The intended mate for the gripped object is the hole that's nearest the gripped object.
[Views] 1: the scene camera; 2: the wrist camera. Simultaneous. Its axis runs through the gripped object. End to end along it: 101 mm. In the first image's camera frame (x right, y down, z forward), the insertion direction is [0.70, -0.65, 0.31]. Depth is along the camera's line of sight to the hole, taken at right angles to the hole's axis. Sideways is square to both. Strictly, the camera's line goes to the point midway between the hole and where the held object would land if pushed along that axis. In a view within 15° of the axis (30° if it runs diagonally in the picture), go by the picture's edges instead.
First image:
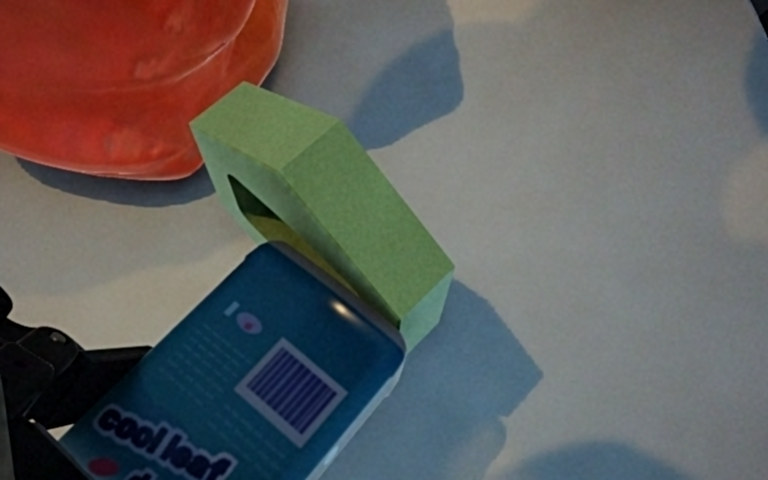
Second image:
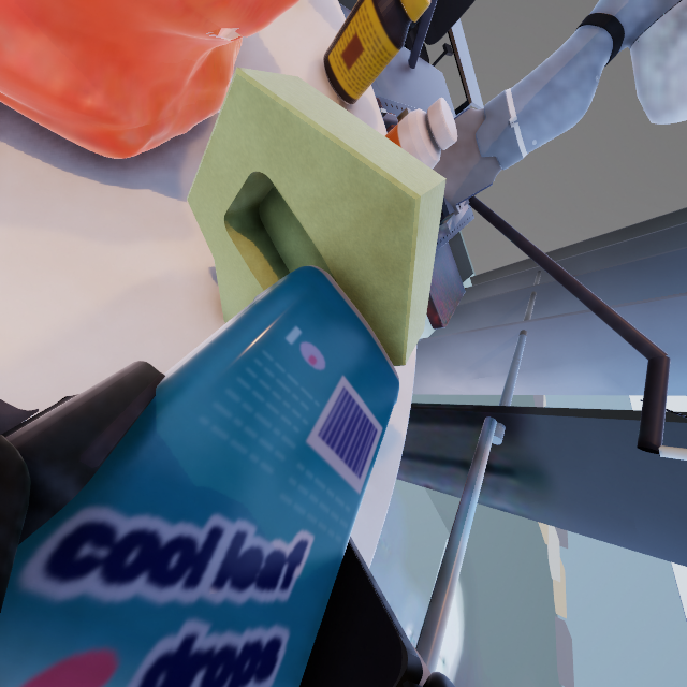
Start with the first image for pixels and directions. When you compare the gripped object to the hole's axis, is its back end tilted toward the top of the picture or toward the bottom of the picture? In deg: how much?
down, 4°

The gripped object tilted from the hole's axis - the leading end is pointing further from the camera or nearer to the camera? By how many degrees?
further, 6°

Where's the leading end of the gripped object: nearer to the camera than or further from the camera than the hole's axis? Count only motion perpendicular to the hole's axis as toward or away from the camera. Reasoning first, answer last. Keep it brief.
The first image: leading end at (341, 301), hole at (295, 252)
The second image: leading end at (339, 334), hole at (290, 279)
Let g be the gap along the axis, d the offset away from the first image's camera, and s the offset downward in the first image
s ≈ 22.2 mm
In the first image it looks -0.4 mm out along the axis: 0.98 g + 0.21 d - 0.01 s = -0.4
In the second image it looks -3.5 mm out along the axis: 0.78 g + 0.6 d + 0.2 s = -3.5
Solving: g = 3.7 mm, d = -18.0 mm
=> nearer
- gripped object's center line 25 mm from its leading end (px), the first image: (288, 358)
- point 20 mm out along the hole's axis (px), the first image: (252, 290)
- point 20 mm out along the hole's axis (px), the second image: (252, 304)
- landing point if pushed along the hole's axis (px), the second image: (343, 329)
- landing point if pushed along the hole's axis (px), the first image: (349, 293)
